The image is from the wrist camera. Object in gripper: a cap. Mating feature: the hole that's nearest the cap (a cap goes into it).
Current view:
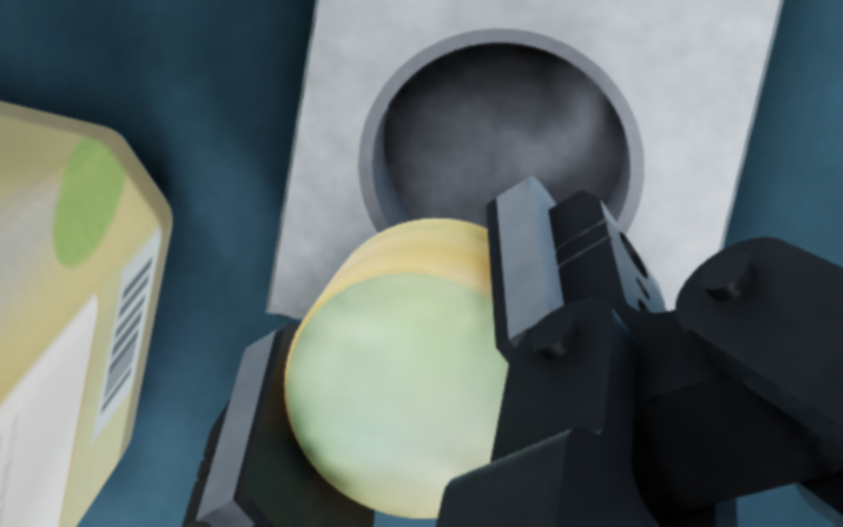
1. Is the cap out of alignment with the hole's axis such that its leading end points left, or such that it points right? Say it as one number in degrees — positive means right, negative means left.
4

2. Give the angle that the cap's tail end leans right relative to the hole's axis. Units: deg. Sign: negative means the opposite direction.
-4
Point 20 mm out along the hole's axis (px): (494, 217)
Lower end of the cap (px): (442, 334)
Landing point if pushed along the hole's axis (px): (447, 304)
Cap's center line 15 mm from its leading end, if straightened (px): (432, 386)
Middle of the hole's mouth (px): (500, 168)

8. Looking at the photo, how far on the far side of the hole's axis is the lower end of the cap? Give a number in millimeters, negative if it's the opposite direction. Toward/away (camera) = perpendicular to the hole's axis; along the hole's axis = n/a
20.8

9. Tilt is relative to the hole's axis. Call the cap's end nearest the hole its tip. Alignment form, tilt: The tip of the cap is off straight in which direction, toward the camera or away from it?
The tip is off straight by 3° away from the camera.
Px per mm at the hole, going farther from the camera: 7.1
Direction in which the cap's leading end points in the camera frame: [0.10, -0.18, 0.98]
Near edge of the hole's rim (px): (522, 44)
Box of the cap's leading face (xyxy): [323, 217, 562, 448]
